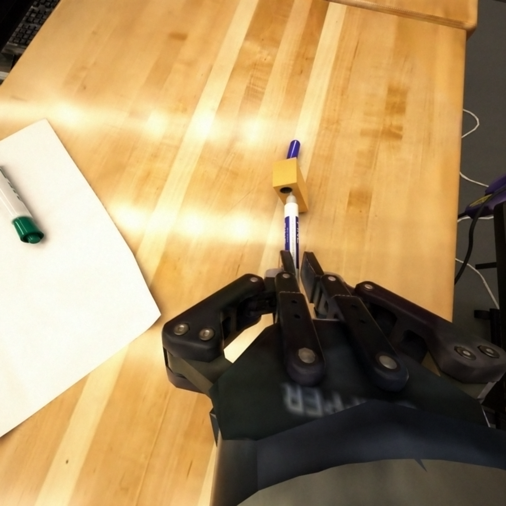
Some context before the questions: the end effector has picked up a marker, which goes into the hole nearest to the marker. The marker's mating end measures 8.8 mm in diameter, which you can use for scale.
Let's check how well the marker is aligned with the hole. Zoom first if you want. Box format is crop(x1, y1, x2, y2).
crop(220, 150, 320, 250)
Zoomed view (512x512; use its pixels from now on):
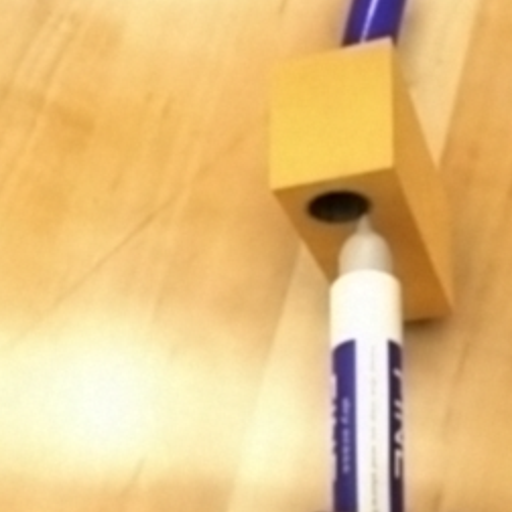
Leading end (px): (364, 215)
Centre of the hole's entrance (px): (338, 207)
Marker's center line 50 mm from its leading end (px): (368, 480)
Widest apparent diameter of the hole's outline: 61 px
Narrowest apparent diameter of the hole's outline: 31 px
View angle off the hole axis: 60 degrees
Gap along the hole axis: 1.7 mm
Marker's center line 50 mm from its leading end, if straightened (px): (367, 488)
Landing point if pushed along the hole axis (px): (364, 207)
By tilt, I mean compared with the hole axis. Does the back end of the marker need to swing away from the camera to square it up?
Yes
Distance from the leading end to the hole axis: 4.5 mm
